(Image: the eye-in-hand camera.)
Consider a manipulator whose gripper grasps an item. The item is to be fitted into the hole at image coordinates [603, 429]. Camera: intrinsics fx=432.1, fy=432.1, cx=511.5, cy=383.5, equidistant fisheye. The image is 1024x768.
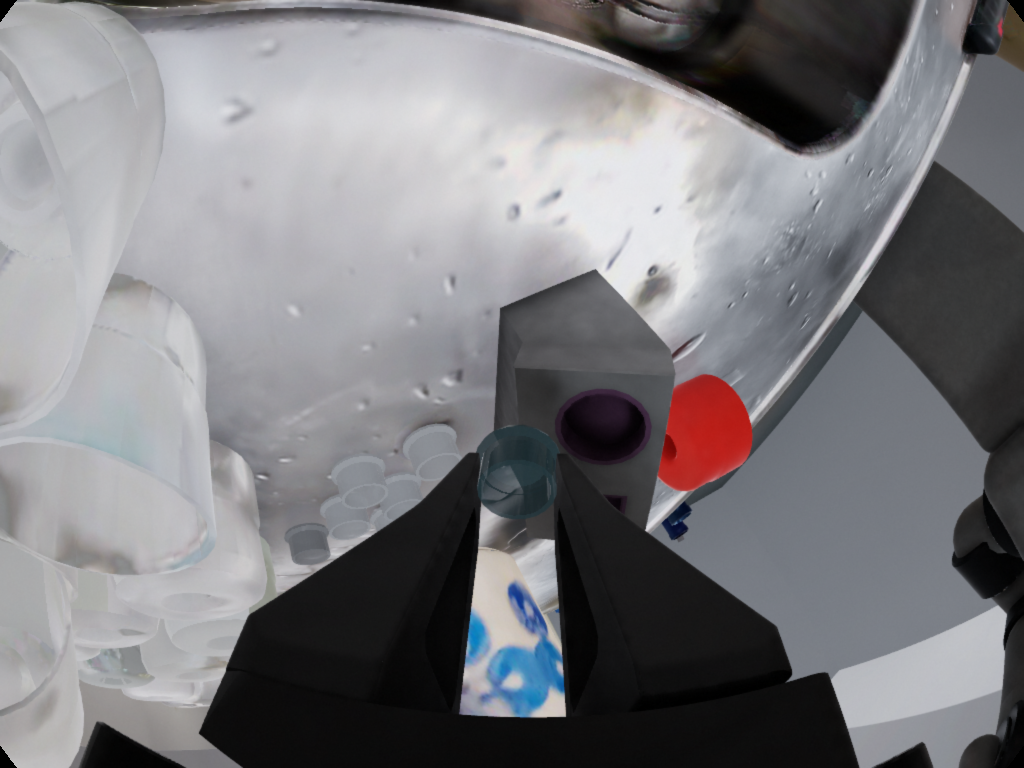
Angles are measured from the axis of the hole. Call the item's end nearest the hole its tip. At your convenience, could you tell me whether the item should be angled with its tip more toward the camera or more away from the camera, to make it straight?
Toward

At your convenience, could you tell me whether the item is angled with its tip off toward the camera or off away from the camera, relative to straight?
Away

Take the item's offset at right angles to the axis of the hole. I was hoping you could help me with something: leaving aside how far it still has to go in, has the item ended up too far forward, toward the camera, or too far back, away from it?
back

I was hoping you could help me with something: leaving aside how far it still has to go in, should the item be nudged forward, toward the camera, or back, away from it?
forward

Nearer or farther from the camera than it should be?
farther

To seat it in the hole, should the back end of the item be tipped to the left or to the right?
left

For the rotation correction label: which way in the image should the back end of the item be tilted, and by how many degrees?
Left, 9.7°

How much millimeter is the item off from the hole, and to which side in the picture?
21.3 mm to the left

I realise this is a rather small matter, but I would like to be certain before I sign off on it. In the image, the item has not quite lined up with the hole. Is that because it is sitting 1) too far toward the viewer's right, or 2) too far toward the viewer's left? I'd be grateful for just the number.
2

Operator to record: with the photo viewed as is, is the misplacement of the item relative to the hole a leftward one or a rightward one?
Leftward
